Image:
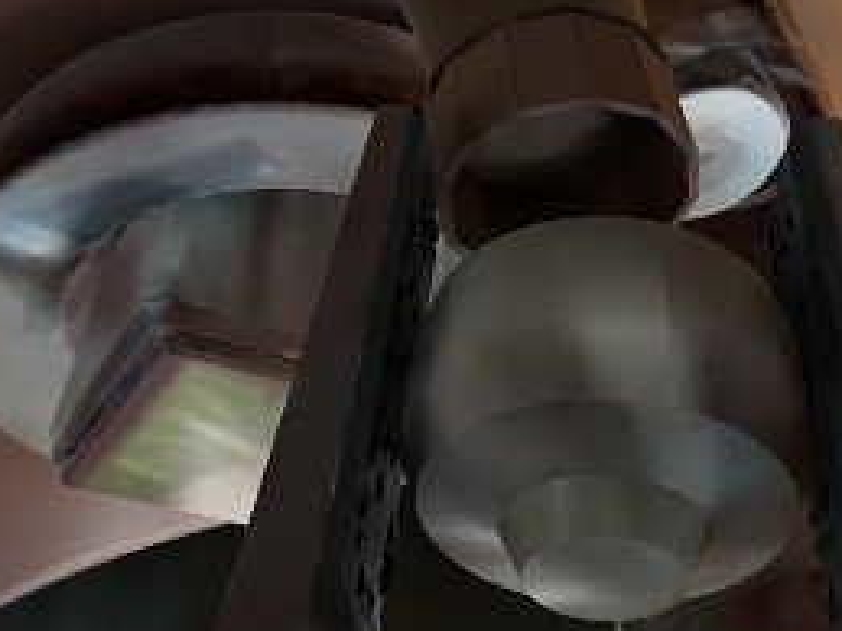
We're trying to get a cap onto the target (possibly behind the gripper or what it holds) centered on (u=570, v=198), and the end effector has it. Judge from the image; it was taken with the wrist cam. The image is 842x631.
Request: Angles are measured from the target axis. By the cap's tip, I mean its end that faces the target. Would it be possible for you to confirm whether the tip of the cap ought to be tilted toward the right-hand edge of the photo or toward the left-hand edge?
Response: It ought to be tilted toward the left-hand edge.
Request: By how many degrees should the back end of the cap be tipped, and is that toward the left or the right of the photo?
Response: 10°, toward the right.
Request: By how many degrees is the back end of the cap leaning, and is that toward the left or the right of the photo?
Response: 10°, toward the left.
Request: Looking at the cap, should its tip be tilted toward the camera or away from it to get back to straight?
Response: toward
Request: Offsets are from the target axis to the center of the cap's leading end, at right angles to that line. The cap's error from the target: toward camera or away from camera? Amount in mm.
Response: Toward camera, 2.9 mm.
